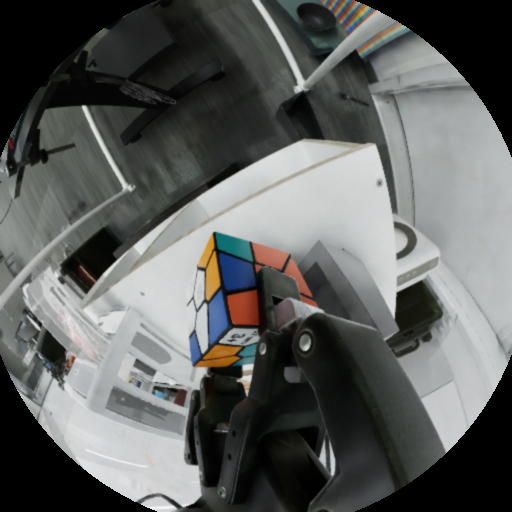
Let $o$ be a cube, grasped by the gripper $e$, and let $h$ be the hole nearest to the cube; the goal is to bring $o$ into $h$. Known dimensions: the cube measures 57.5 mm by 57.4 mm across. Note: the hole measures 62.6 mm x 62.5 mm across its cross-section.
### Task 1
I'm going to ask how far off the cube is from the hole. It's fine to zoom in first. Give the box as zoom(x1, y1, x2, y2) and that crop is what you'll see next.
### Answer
zoom(170, 220, 420, 470)
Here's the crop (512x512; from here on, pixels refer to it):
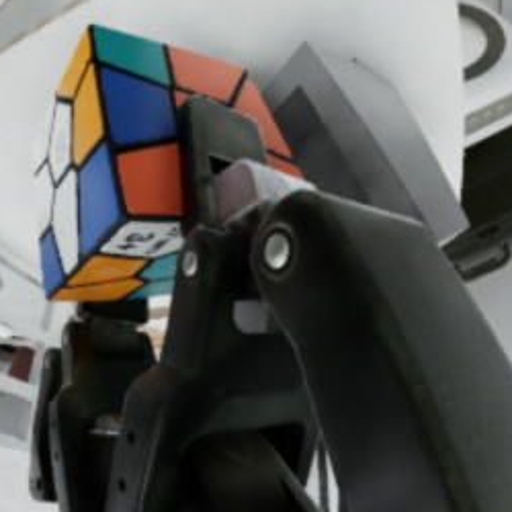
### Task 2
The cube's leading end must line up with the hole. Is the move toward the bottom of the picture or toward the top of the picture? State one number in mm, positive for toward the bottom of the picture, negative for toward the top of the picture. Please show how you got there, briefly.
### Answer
Leading end at (227, 183), hole at (281, 200)
Gap along the axis ≈ 24.2 mm
Pushed straight in, it lands at (274, 184)
Its miss has a component of 16.2 px toward the top of the picture
Scale that way ≈ 2.63 px/mm
Offset = 16.2 / 2.63 = 6.2 mm
So: 6.2
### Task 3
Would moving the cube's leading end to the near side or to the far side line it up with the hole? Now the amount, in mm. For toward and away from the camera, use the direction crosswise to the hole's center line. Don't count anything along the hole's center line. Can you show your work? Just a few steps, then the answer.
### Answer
Leading end at (227, 183), hole at (281, 200)
Gap along the axis ≈ 24.2 mm
Pushed straight in, it lands at (274, 184)
Its miss has a component of 6.6 px to the far side
Scale that way ≈ 1.98 px/mm
Offset = 6.6 / 1.98 = 3.3 mm
So: near side, 3.3 mm
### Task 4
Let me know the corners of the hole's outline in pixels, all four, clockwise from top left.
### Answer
(299, 84), (385, 229), (257, 306), (209, 178)
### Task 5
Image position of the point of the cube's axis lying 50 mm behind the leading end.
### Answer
(86, 172)
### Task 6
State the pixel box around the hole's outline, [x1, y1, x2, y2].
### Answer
[209, 84, 385, 306]
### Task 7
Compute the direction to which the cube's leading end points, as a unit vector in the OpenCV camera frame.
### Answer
[0.83, 0.21, 0.52]
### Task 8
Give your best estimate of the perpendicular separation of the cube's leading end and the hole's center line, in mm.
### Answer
7.0 mm
